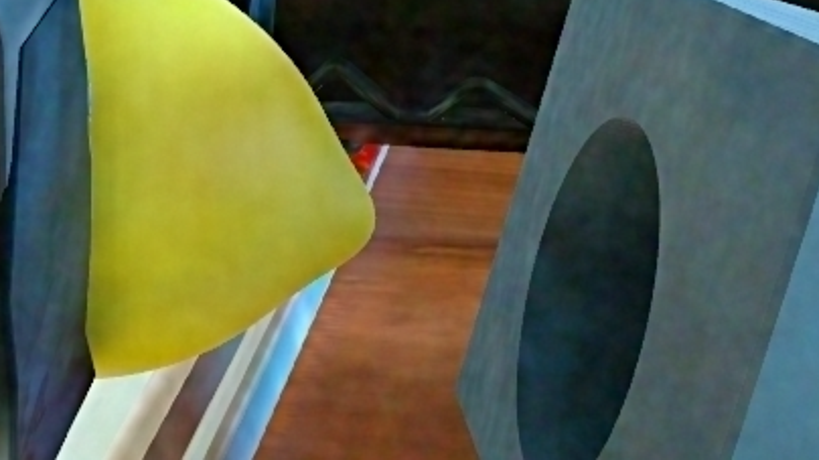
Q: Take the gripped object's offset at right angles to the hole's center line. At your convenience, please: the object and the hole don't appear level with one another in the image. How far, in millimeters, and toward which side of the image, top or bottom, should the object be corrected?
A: Toward the bottom, 2 mm

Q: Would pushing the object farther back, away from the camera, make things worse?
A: No

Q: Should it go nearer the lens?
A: No

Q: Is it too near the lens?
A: Yes
